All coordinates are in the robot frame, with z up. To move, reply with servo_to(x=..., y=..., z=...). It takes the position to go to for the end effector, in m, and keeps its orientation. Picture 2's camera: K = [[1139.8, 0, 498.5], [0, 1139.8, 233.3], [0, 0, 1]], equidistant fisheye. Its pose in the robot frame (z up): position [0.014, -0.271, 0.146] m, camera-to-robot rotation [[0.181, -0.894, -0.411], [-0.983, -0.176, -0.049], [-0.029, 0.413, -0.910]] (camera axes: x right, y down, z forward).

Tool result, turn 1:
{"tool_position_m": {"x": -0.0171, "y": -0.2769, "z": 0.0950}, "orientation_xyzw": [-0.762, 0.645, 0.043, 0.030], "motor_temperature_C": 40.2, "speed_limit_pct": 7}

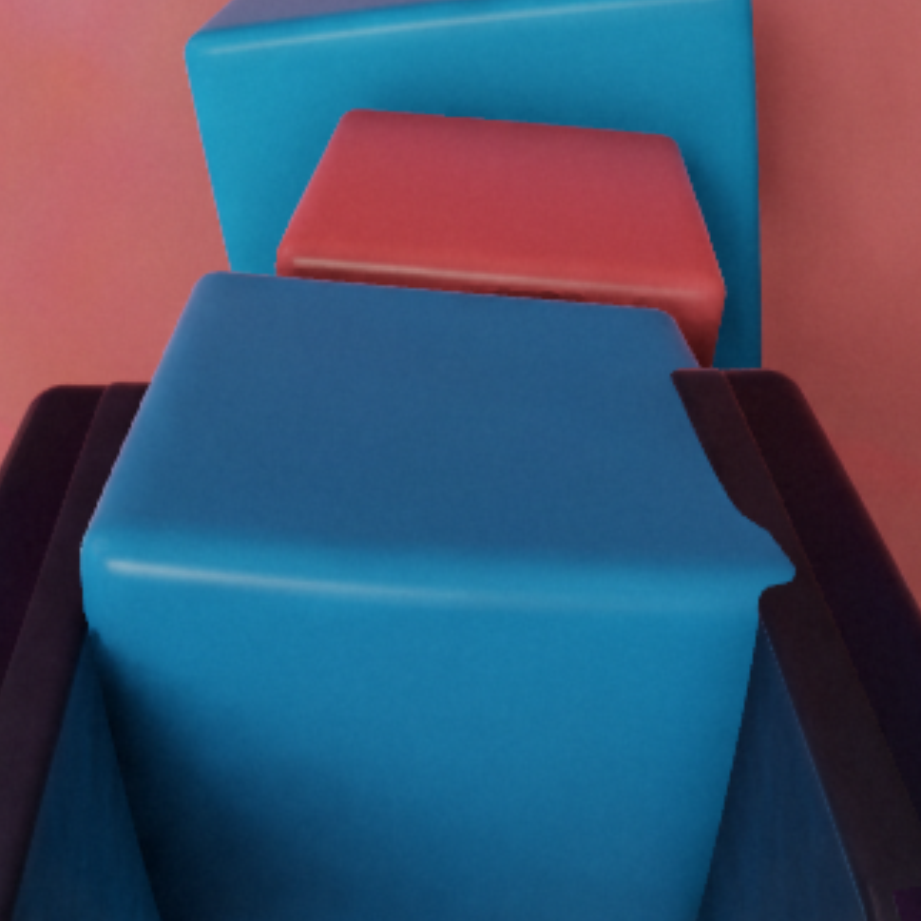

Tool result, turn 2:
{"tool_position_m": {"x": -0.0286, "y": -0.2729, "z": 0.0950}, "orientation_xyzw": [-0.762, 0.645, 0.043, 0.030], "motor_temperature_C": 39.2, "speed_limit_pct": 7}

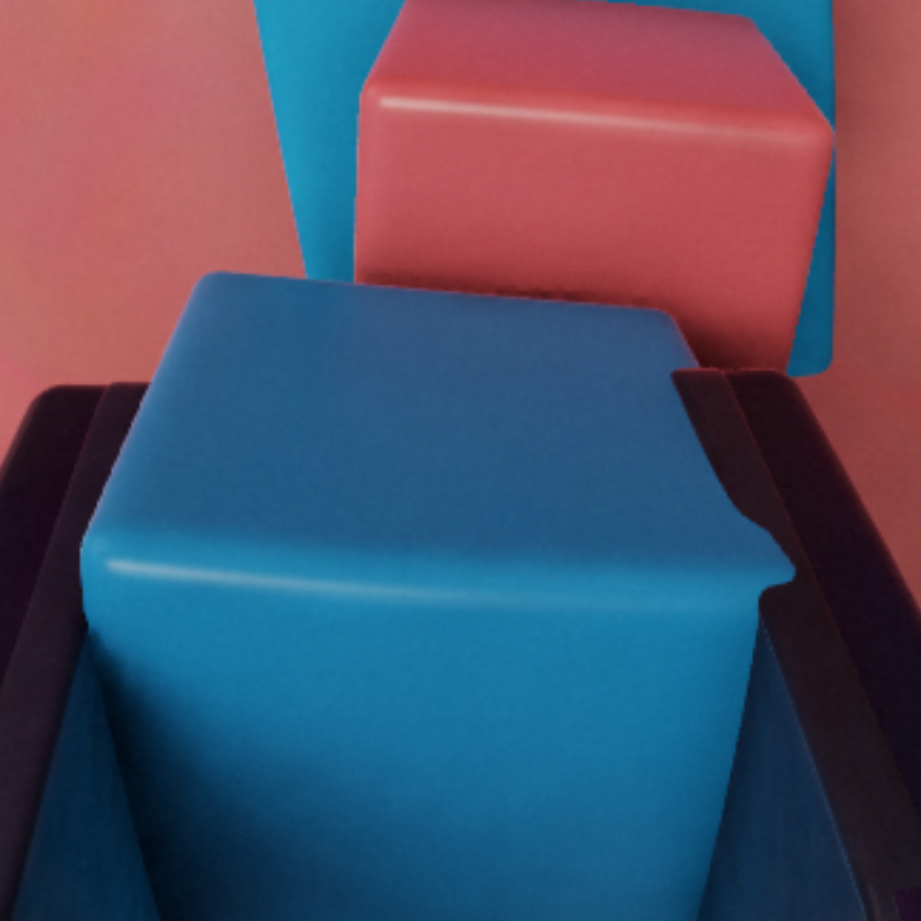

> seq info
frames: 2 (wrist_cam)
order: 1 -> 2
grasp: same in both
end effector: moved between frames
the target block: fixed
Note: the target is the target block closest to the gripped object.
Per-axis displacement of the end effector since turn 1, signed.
{"x": -0.0115, "y": 0.0040, "z": 0.0000}
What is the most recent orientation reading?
[-0.762, 0.645, 0.043, 0.030]
